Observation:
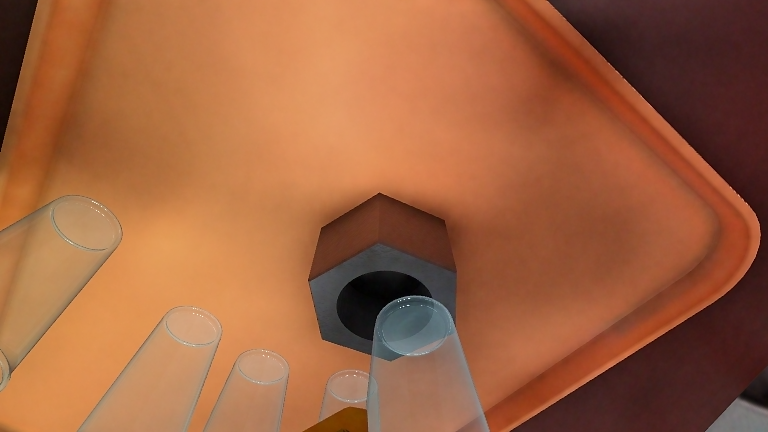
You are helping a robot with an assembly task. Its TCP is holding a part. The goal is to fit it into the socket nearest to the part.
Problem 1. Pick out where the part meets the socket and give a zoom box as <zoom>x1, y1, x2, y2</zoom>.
<zoom>210, 142, 500, 432</zoom>
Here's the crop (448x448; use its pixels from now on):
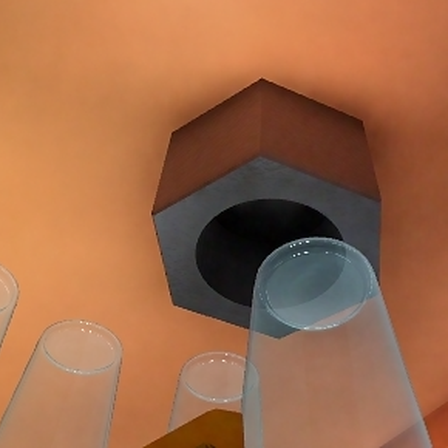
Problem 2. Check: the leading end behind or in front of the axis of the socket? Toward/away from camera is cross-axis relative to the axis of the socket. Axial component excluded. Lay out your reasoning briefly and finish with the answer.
Leading end at (314, 285), socket at (270, 257)
Gap along the axis ≈ 2.3 mm
Pushed straight in, it lands at (314, 276)
Its miss has a component of 20.8 px away from the viewer
Scale that way ≈ 3.69 px/mm
Offset = 20.8 / 3.69 = 5.6 mm
Answer: Behind
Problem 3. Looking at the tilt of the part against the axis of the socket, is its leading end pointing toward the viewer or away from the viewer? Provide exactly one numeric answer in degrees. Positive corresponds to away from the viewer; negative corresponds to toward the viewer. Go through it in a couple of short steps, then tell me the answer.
Leading end at (314, 285)
30 mm back along its center line: (329, 424)
If it were straight, that would be at (326, 435)
The difference has a component of 10.5 px toward the viewer
At about 3.85 px/mm, that's 10.5 / 3.85 = 2.7 mm
Its back end leans asin(2.7 / 30) = 5° that way, so its leading end points away from the viewer
Answer: 5
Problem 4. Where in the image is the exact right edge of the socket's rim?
(346, 254)
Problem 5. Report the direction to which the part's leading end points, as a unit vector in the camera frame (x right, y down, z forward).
[-0.01, -0.44, 0.90]
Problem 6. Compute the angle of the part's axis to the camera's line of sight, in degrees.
42
